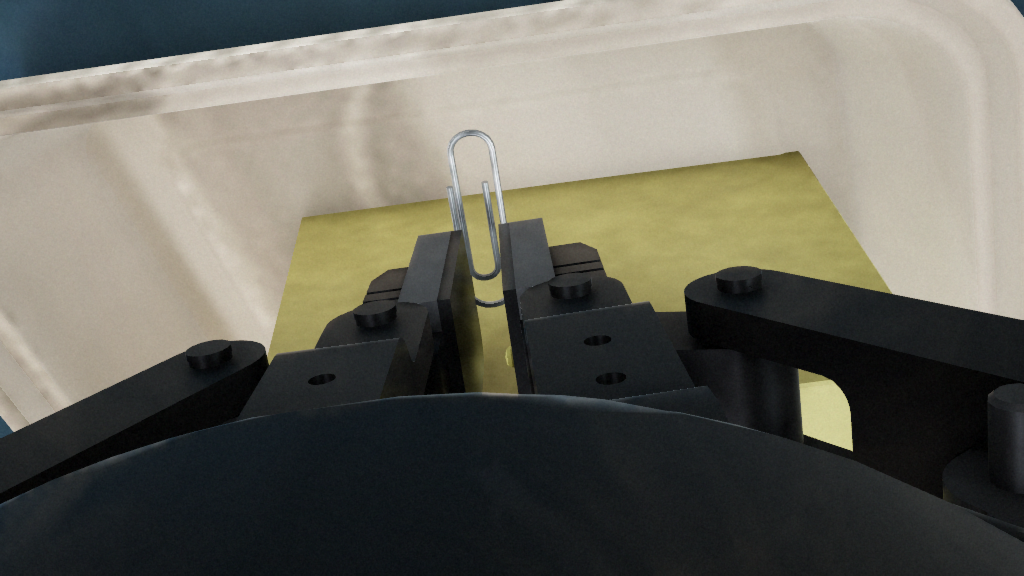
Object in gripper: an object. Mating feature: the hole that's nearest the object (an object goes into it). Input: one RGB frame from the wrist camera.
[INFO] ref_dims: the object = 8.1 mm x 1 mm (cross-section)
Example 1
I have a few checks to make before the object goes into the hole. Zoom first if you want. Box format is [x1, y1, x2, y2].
[290, 0, 700, 410]
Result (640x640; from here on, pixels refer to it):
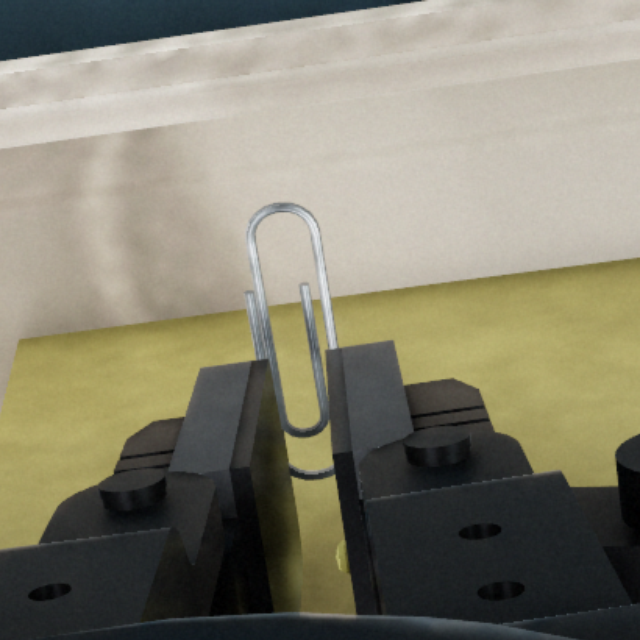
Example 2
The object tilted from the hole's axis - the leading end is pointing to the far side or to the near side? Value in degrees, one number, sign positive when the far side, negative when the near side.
1
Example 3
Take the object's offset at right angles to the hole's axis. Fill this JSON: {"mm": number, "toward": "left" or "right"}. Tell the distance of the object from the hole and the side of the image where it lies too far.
{"mm": 7.2, "toward": "left"}
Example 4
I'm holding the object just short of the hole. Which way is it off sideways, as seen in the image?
Left.
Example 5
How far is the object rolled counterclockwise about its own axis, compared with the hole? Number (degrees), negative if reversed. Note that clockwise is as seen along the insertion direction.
0
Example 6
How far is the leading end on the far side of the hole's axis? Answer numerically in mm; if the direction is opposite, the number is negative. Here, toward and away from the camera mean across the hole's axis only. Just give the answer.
-2.7
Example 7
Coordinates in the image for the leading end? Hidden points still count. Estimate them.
[318, 479]
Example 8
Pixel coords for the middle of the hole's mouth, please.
[400, 549]
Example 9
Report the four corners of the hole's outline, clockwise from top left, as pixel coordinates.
[334, 540], [460, 524], [467, 558], [337, 575]
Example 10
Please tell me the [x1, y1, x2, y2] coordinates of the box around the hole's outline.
[334, 524, 467, 575]
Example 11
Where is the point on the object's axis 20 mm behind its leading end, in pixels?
[289, 300]
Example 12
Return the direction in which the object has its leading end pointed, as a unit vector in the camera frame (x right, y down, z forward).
[0.13, 0.85, 0.52]
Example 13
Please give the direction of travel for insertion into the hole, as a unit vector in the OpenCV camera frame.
[0.12, 0.85, 0.51]
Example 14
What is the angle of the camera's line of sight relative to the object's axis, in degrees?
58
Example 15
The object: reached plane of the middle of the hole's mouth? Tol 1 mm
no
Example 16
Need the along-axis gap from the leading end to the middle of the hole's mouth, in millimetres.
11.5
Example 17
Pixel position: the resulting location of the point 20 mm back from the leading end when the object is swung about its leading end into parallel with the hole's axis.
[290, 299]
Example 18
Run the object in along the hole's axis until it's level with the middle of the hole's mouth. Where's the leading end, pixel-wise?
[333, 573]
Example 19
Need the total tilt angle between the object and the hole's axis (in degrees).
1
